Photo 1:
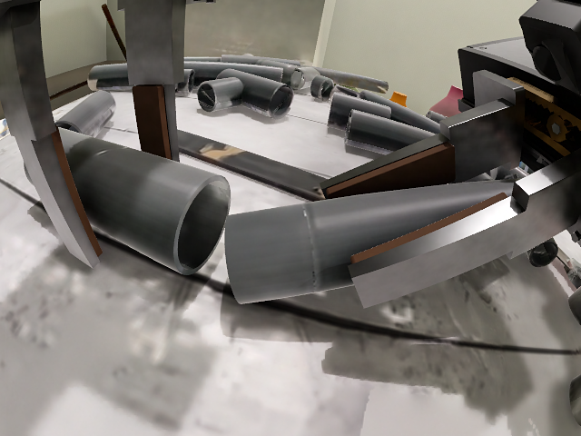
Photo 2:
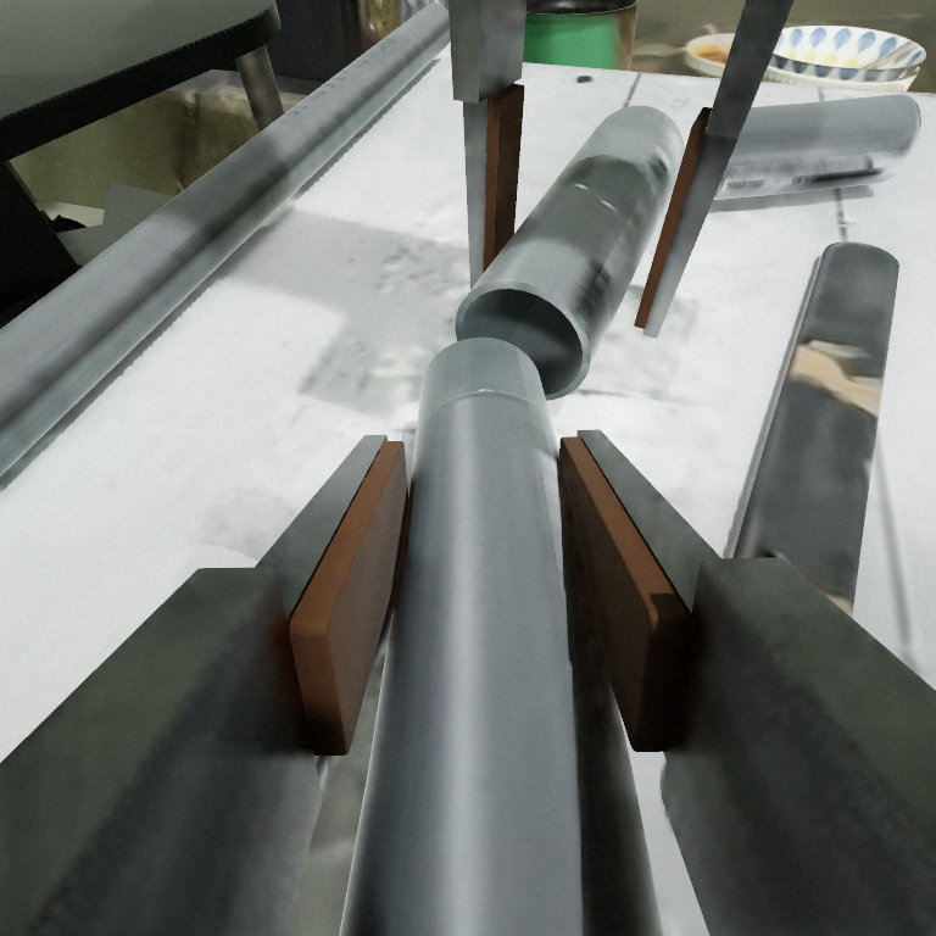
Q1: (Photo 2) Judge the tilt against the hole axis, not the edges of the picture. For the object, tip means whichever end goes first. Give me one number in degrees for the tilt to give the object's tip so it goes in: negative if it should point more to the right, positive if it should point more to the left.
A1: -16°
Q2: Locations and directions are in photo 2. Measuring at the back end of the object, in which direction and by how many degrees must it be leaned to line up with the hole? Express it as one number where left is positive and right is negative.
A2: +16°
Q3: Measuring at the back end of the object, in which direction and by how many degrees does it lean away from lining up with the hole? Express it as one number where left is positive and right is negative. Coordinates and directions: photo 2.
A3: -16°
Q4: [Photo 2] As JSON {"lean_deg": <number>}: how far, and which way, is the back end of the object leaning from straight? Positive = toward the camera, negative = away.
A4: {"lean_deg": 24}
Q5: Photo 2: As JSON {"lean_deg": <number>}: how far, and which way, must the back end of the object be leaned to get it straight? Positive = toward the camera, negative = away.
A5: {"lean_deg": -24}
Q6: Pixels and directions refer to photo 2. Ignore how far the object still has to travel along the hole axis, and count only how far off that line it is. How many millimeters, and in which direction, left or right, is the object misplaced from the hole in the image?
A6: 1.9 mm, left
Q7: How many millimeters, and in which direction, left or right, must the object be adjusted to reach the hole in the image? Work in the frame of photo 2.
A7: 1.9 mm, right
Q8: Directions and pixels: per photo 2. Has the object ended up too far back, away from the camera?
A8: Yes
